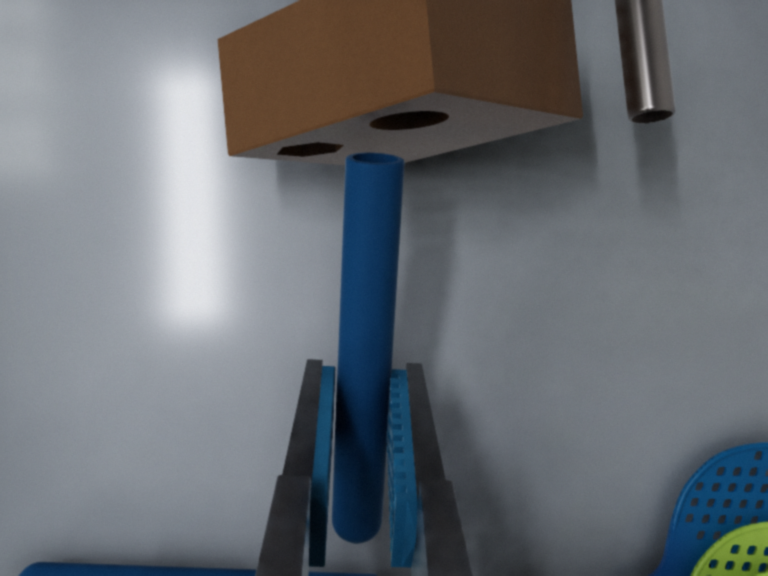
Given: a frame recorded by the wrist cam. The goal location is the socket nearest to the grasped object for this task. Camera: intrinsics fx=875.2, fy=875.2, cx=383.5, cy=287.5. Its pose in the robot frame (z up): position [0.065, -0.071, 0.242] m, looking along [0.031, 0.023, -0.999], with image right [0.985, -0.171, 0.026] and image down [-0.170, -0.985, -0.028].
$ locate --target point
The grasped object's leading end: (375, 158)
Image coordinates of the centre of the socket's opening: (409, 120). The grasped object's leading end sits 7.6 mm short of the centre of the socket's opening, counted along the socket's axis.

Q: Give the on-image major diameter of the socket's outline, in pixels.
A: 80 px
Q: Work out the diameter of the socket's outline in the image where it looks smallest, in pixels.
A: 17 px
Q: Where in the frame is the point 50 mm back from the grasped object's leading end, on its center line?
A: (364, 375)
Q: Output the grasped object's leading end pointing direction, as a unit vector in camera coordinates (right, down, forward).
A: [0.05, -0.94, -0.35]
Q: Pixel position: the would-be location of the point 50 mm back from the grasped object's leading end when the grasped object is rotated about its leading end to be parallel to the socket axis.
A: (397, 398)
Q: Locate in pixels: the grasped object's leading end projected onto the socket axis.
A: (412, 156)
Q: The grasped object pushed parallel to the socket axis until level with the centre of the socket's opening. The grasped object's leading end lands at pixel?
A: (371, 121)
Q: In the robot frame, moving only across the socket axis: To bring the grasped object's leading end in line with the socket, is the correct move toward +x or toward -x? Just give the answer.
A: +x
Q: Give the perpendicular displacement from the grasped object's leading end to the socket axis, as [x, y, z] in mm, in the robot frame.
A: [7.9, -0.6, -2.3]
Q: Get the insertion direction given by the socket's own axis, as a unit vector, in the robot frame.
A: [0.08, 1.00, 0.00]
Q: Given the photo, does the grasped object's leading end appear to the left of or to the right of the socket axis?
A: left
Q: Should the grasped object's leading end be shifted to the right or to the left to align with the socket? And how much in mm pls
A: right, 8 mm
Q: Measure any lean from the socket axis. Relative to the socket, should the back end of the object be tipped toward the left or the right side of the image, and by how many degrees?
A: Toward the right side, 9 degrees
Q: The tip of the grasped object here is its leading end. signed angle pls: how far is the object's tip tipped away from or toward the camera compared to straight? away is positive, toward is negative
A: -22°
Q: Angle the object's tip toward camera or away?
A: away
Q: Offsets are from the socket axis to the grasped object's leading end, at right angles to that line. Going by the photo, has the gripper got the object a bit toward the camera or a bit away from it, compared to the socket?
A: A bit toward the camera, 3 mm.
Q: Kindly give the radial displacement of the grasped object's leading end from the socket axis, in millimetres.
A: 8 mm
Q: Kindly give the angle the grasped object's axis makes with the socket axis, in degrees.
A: 23 degrees
